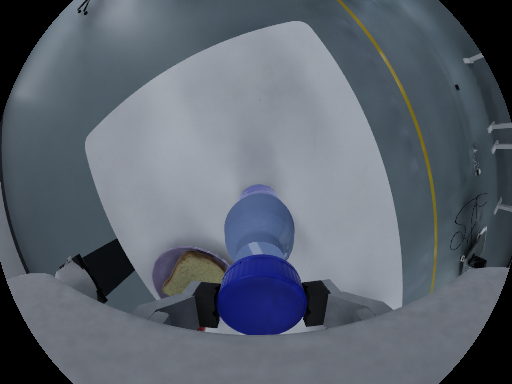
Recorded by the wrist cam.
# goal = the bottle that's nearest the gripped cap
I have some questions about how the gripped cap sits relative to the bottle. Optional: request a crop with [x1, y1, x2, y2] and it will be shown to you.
[190, 200, 330, 340]
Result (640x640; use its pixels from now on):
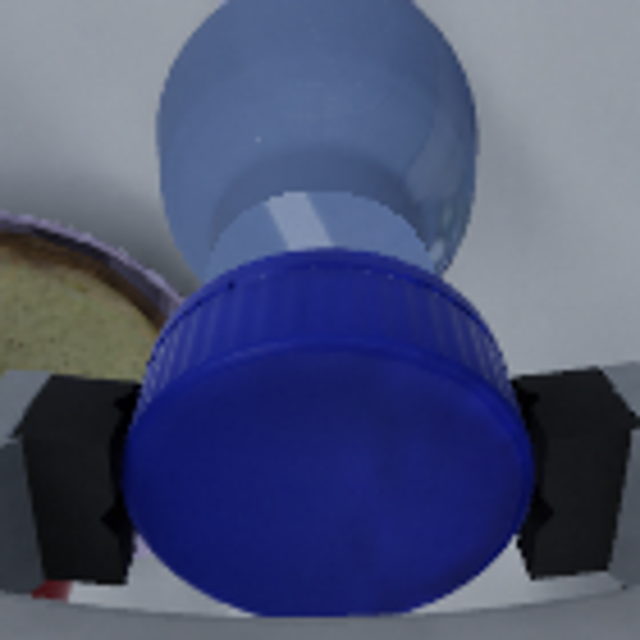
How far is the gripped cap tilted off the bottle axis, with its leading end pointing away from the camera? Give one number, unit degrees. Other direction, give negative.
2
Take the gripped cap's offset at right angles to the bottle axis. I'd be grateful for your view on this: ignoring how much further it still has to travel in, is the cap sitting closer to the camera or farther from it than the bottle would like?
closer
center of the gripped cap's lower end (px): (325, 403)
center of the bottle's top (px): (322, 293)
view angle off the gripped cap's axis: 35 deg
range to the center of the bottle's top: 12.7 cm
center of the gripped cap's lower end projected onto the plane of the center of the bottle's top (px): (321, 271)
